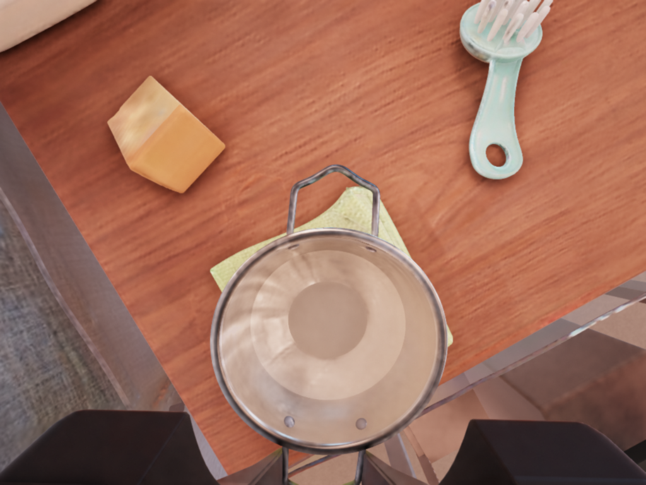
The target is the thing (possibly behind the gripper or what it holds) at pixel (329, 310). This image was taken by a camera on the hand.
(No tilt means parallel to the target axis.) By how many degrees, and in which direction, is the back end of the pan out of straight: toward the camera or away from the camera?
3°, away from the camera
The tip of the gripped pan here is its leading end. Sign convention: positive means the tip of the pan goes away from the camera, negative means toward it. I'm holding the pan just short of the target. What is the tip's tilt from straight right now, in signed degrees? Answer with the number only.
-3
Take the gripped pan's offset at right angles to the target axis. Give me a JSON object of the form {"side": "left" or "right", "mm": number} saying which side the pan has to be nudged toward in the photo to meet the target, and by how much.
{"side": "right", "mm": 1.1}
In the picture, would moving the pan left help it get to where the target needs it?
No
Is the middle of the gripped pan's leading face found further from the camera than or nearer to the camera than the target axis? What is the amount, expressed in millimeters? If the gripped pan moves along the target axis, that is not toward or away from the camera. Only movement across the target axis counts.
further, 0.6 mm
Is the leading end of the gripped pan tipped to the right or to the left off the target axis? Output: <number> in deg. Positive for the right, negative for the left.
0
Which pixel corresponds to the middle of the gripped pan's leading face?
(328, 319)
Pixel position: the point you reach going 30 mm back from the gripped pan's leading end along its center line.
(330, 347)
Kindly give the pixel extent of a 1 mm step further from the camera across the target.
1.7
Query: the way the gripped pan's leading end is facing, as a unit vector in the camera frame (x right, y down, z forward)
[-0.01, -0.11, 0.99]
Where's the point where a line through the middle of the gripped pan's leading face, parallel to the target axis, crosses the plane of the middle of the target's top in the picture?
(327, 312)
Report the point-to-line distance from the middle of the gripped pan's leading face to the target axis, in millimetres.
1.3 mm
